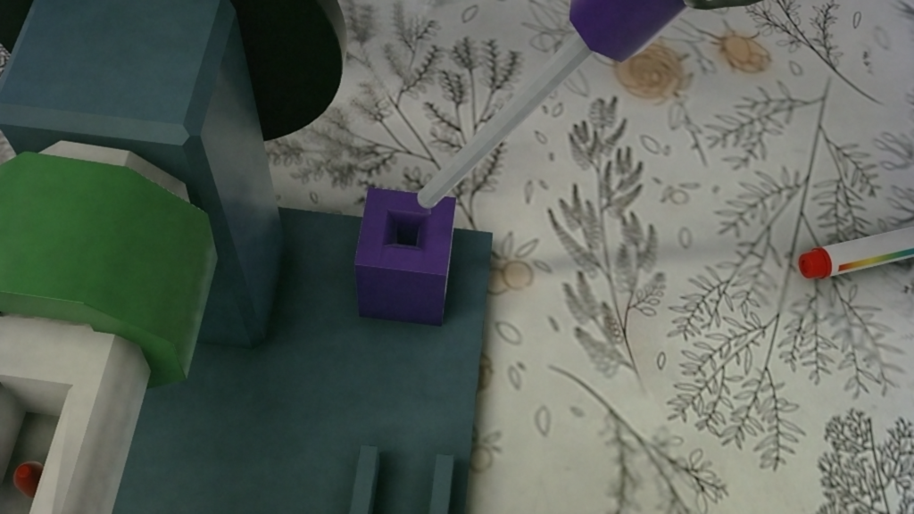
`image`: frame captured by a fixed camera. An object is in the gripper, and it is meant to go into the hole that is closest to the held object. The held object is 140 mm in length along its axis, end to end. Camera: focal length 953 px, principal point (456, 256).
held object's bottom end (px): (423, 202)
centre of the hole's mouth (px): (406, 230)

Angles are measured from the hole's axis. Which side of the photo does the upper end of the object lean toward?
The right.
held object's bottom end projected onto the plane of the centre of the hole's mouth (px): (421, 248)
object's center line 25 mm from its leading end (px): (465, 160)

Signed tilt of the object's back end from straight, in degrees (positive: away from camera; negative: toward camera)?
-6°

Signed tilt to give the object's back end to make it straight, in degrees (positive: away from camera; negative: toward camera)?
+6°
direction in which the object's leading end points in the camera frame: [-0.43, 0.34, 0.84]
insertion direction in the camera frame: [-0.06, 0.47, 0.88]

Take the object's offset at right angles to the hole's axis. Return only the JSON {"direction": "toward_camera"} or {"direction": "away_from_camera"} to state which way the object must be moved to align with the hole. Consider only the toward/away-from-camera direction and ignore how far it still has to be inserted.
{"direction": "away_from_camera"}

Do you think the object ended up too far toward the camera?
Yes
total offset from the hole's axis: 7.4 mm
